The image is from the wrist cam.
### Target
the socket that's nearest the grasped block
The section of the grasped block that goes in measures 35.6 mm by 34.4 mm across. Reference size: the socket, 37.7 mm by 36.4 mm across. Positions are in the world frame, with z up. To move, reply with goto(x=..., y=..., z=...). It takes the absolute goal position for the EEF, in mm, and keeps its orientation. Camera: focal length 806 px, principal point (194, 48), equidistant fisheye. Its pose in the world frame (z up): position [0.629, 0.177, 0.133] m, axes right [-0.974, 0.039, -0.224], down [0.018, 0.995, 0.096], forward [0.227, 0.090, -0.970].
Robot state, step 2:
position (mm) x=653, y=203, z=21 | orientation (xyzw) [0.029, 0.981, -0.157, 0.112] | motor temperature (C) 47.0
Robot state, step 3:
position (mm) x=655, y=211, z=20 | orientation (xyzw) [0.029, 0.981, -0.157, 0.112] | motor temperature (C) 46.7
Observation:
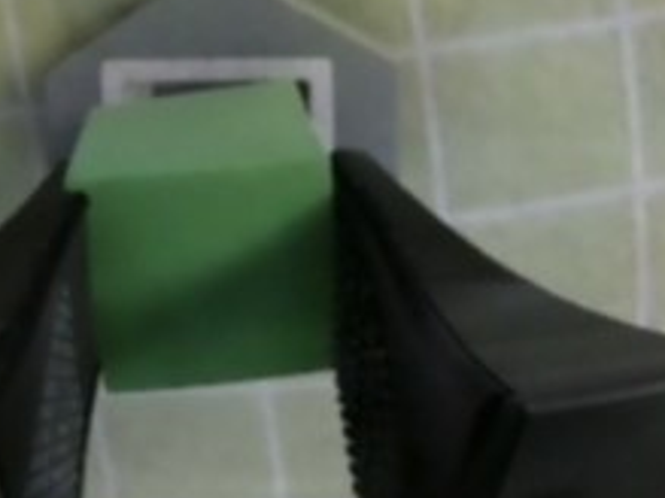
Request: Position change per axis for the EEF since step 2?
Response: x=2, y=8, z=-1
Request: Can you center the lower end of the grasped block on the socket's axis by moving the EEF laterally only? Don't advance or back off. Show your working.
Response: Now at x=655, y=211, z=20
Move by x=1, y=2, z=0
x: 655 + 1 = 656
y: 211 + 2 = 213
z: 20 + 0 = 20
Answer: goto(x=656, y=213, z=20)
